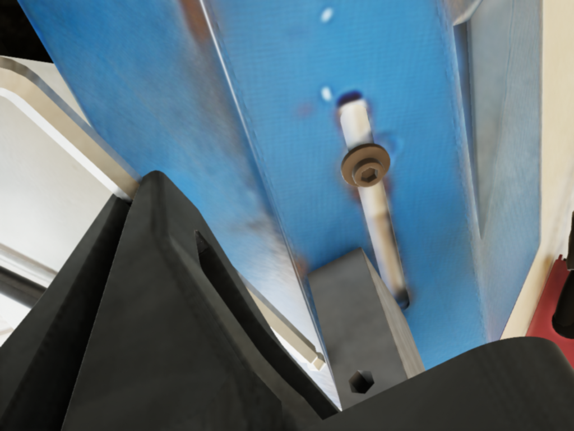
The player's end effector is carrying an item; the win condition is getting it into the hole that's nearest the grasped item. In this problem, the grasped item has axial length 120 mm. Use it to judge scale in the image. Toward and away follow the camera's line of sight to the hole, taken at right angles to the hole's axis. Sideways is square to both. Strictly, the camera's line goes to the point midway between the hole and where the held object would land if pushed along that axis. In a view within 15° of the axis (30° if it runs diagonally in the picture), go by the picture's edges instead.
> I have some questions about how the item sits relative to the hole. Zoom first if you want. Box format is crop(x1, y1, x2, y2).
crop(220, 251, 400, 431)
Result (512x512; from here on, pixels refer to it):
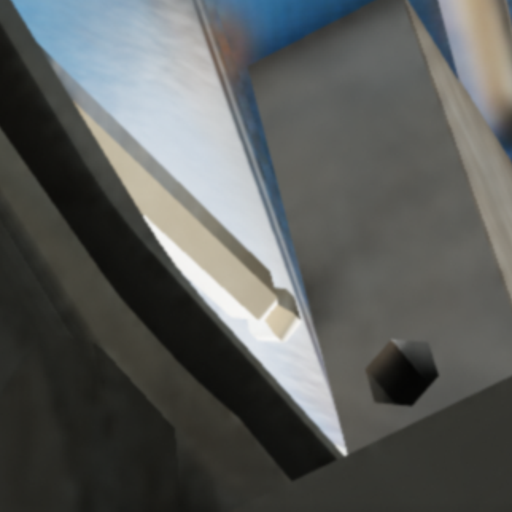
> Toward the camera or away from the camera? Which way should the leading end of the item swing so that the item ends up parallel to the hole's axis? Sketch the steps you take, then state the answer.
If it were straight, the item would be seen about 36° from end-on
It's seen about 33° from end-on
Its tail end leans 36 - 33 = 3° toward the camera, so its leading end points away from the camera
Final answer: Toward
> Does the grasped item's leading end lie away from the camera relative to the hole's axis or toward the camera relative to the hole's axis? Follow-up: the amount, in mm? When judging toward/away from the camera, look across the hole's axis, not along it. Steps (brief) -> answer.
Leading end at (282, 324), hole at (401, 372)
Gap along the axis ≈ 1.3 mm
Pushed straight in, it lands at (288, 330)
Its miss has a component of 107.9 px away from the camera
Scale that way ≈ 8.92 px/mm
Offset = 107.9 / 8.92 = 12.1 mm
Final answer: Away, 12.1 mm
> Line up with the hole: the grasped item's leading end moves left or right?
Right
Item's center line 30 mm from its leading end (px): (141, 192)
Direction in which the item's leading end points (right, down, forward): [0.44, 0.54, 0.72]
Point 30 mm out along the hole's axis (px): (270, 215)
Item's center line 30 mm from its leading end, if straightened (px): (142, 168)
